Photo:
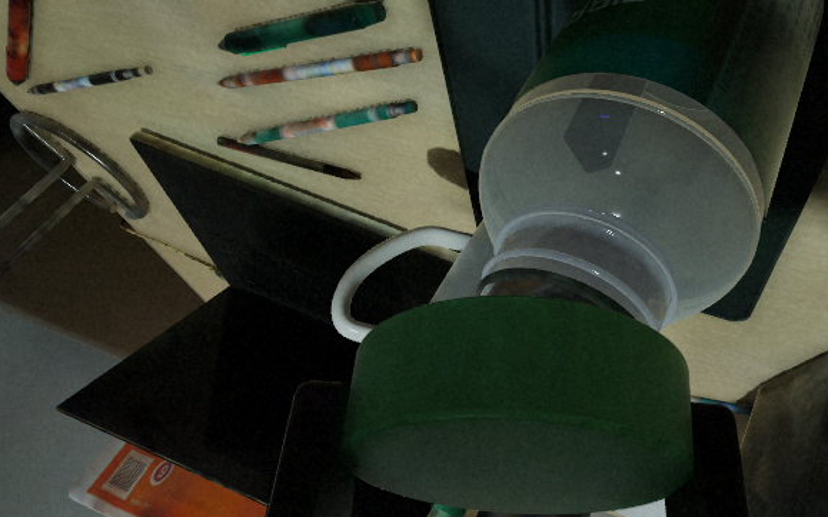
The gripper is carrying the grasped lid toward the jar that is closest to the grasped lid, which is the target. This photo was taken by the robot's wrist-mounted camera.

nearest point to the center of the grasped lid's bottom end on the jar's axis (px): (513, 435)
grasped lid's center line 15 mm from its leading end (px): (517, 459)
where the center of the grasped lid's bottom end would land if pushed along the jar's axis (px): (577, 261)
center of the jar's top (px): (559, 333)
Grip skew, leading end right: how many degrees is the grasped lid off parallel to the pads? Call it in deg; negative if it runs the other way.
0
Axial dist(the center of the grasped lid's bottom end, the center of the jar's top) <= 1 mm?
no
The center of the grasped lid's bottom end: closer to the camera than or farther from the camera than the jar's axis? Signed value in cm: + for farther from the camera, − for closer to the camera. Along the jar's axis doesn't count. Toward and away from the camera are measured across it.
-3.21
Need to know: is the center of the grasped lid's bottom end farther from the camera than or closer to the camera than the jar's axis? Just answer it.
closer
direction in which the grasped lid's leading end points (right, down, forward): [0.05, -0.88, 0.47]
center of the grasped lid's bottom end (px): (522, 381)
